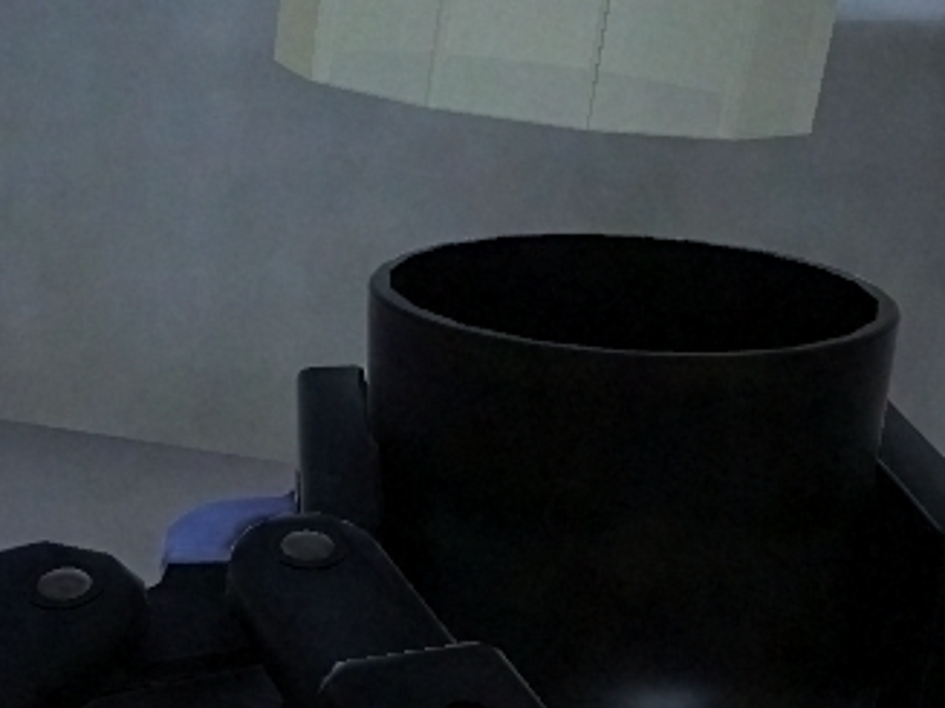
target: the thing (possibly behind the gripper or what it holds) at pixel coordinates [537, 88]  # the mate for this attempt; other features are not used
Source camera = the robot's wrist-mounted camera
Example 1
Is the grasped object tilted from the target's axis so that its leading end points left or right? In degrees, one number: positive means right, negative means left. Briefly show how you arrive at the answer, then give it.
Leading end at [625, 283]
30 mm back along its center line: [604, 583]
If it were straight, that would be at [571, 580]
The difference has a component of 33.2 px right
At about 10.7 px/mm, that's 33.2 / 10.7 = 3.1 mm
Its tail end leans asin(3.1 / 30) = 6° that way, so its leading end points left
So: -6
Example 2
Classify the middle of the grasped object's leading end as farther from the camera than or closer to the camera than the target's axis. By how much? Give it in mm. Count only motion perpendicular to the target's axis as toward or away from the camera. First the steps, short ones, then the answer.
Leading end at [625, 283], target at [537, 88]
Gap along the axis ≈ 18.6 mm
Pushed straight on, it lands at [661, 80]
Its miss has a component of 23.1 px farther from the camera
Scale that way ≈ 1.31 px/mm
Offset = 23.1 / 1.31 = 17.6 mm
So: 17.6 mm farther
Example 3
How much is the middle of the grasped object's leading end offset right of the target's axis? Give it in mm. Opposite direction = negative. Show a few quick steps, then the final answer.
Leading end at [625, 283], target at [537, 88]
Gap along the axis ≈ 18.6 mm
Pushed straight on, it lands at [661, 80]
Its miss has a component of 121.3 px right
Scale that way ≈ 12.29 px/mm
Offset = 121.3 / 12.29 = 9.9 mm
So: 9.9
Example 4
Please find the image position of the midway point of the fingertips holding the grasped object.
[571, 439]
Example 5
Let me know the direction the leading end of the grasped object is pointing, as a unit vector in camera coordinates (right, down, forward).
[-0.01, -0.96, -0.27]
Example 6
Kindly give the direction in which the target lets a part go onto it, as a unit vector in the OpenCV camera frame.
[0.10, -0.95, -0.28]
